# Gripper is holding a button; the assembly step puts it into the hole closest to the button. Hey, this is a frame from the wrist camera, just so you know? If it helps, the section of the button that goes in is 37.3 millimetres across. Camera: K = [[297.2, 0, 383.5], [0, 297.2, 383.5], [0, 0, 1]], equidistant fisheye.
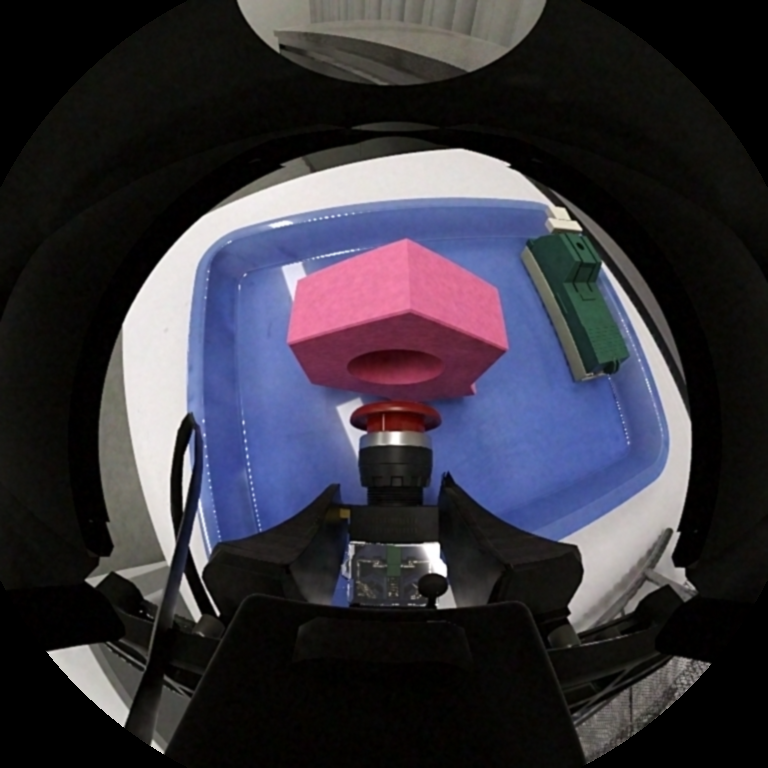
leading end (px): (395, 409)
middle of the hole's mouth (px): (395, 369)
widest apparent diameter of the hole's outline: 98 px
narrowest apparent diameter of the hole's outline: 35 px
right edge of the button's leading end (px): (433, 409)
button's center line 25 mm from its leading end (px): (395, 470)
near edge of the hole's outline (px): (395, 349)
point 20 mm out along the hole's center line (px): (396, 417)
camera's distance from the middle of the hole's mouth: 12.2 cm
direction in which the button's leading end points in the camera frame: [0.02, -0.92, 0.39]

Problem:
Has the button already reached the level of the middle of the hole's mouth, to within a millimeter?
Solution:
no
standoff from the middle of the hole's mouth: 16 mm
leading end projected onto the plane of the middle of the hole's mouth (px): (395, 373)

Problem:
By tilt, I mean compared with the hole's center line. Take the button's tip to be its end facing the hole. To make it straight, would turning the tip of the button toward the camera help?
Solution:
Yes

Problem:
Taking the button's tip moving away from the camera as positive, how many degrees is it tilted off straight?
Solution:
5.1°

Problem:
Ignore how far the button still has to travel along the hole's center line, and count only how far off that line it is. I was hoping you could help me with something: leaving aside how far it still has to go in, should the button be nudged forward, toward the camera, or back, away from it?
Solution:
forward

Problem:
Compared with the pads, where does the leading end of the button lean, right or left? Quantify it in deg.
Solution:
0.6 degrees left
